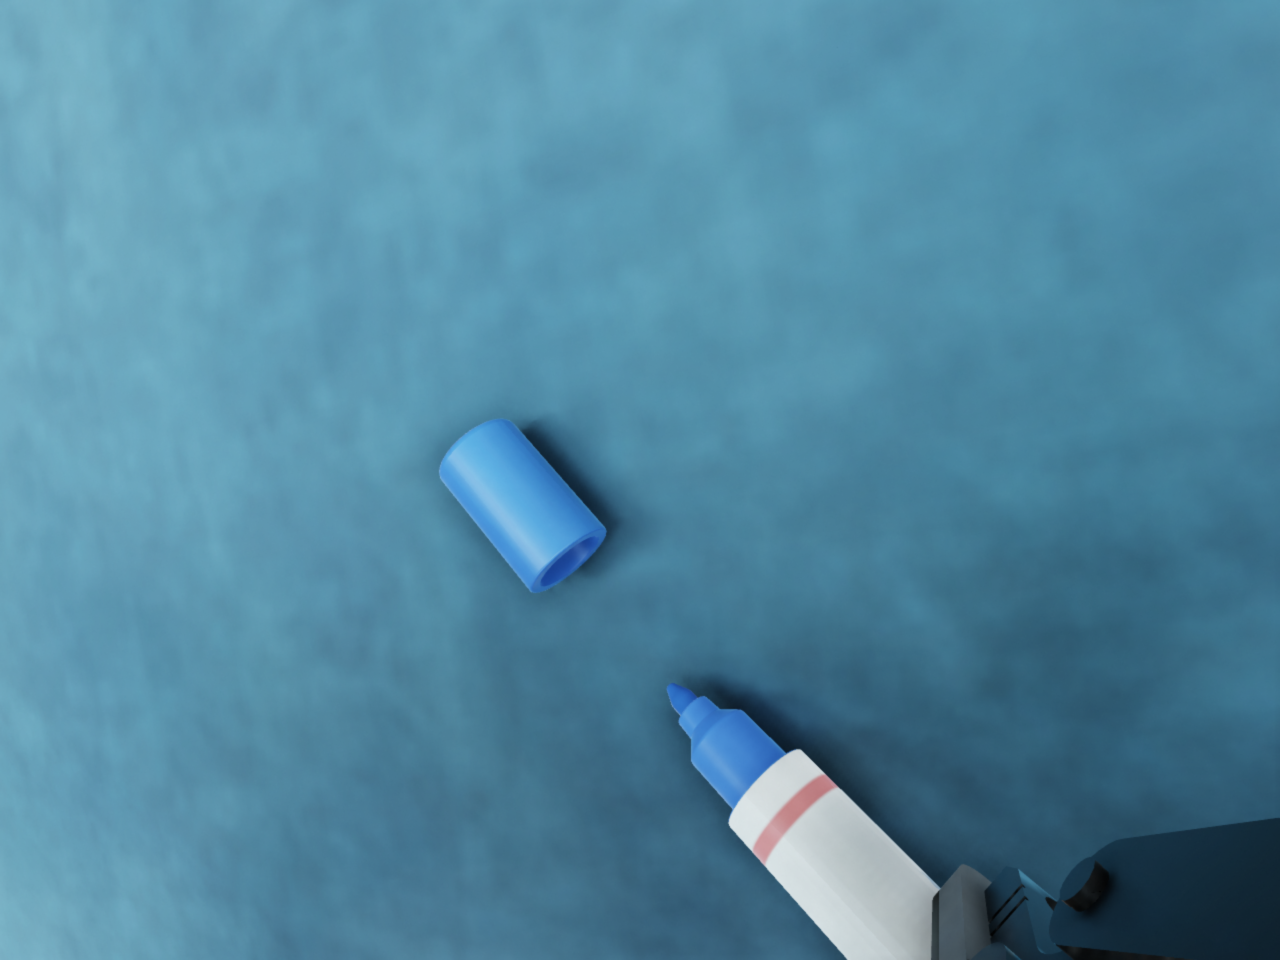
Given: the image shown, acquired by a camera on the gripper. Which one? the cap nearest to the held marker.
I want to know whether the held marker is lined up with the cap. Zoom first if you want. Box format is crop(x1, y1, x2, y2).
crop(500, 440, 940, 880)
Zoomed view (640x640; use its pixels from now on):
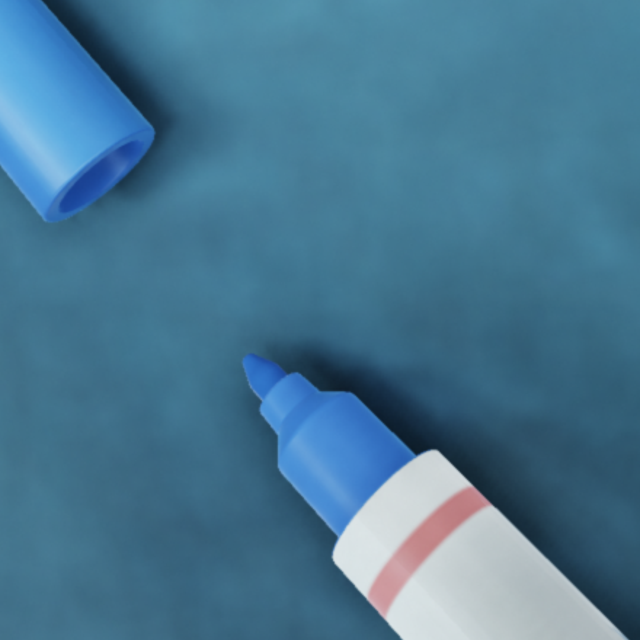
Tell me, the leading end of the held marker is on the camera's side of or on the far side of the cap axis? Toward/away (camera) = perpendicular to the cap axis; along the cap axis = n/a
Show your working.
Leading end at (246, 357), cap at (101, 176)
Gap along the axis ≈ 30.1 mm
Pushed straight in, it lands at (102, 185)
Its miss has a component of 7.7 px away from the camera
Scale that way ≈ 1.74 px/mm
Offset = 7.7 / 1.74 = 4.4 mm
Answer: Far side
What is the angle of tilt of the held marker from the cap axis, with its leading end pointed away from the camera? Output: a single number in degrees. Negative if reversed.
18
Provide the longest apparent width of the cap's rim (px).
105
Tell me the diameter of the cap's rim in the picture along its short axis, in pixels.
25
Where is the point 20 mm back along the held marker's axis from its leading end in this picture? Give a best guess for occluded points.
(353, 470)
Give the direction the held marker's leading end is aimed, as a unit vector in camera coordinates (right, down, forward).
[-0.64, -0.56, 0.53]
